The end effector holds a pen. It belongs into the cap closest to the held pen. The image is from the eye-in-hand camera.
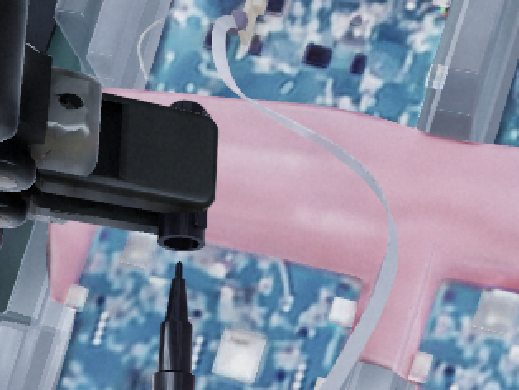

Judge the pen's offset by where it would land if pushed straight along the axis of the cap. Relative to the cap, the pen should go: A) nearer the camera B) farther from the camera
A
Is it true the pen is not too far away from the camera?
No
